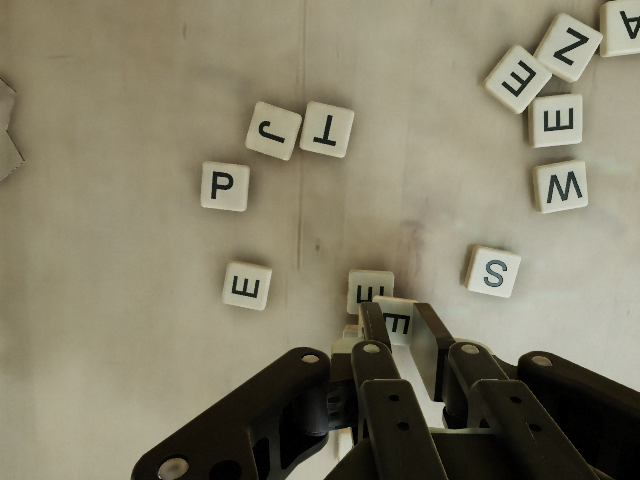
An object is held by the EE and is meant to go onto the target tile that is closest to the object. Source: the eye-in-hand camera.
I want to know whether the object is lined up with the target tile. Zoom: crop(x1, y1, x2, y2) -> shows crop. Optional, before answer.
crop(320, 230, 490, 400)
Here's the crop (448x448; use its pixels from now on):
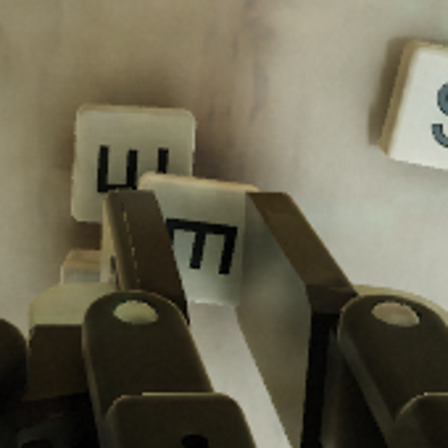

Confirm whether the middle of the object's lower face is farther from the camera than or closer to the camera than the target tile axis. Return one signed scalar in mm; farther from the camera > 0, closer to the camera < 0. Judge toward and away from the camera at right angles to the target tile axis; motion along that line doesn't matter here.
11.4

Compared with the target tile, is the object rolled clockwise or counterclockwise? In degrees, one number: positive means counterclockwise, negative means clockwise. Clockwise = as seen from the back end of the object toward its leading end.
-5

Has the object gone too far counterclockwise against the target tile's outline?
No

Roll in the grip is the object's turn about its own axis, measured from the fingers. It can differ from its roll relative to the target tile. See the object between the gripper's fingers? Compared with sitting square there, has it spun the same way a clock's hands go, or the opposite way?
It has spun the same way as a clock's hands, by 6°.

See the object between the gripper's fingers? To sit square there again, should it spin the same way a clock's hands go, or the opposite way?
It should spin the opposite way to a clock's hands, by 6°.

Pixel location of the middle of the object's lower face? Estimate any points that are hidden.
[190, 234]

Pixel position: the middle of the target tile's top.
[133, 169]

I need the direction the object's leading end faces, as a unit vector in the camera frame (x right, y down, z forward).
[0.00, -0.19, 0.98]

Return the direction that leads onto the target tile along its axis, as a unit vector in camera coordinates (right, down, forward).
[0.04, -0.16, 0.99]

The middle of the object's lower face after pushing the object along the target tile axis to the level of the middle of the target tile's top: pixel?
[186, 224]
